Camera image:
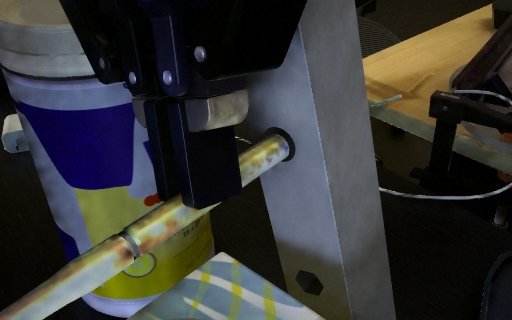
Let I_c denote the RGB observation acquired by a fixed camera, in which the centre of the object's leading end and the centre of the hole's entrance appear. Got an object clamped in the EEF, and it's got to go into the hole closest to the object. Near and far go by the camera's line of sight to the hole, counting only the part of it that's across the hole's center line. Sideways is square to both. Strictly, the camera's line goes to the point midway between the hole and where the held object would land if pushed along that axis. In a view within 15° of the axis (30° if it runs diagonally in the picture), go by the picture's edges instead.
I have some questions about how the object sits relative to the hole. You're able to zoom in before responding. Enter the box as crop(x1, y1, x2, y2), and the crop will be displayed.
crop(230, 110, 330, 210)
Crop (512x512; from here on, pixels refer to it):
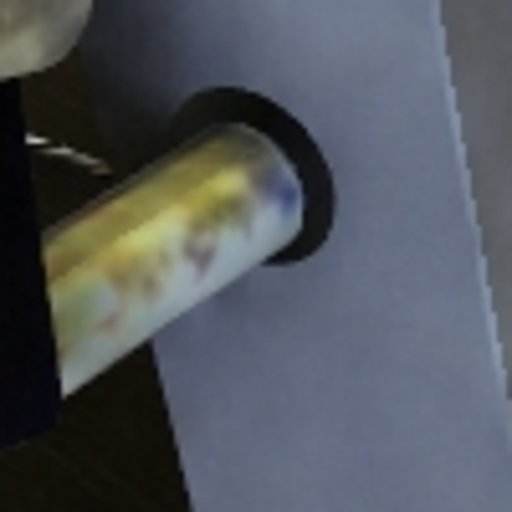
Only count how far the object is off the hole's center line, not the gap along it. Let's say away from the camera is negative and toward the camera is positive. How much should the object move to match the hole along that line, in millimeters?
-2 mm
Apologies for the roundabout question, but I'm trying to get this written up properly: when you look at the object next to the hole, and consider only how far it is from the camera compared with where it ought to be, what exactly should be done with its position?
Move it farther from the camera
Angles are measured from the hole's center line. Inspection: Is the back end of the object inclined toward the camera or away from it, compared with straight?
The back end is inclined 8.0° away from the camera.
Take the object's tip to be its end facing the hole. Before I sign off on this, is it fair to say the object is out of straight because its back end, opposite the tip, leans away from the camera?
Yes
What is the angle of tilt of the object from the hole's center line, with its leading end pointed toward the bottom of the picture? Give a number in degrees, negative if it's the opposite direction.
+5.6
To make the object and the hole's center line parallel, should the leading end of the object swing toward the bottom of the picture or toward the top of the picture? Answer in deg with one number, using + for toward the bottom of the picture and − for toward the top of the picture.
-5.6
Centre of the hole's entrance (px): (249,177)
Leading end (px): (257,179)
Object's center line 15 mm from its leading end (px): (127,265)
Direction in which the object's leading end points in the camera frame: [0.69, -0.45, 0.57]
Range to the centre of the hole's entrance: 20.7 cm
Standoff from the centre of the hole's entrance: 0.001 m
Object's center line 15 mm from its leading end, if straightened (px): (153,269)
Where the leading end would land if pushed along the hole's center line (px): (264,173)
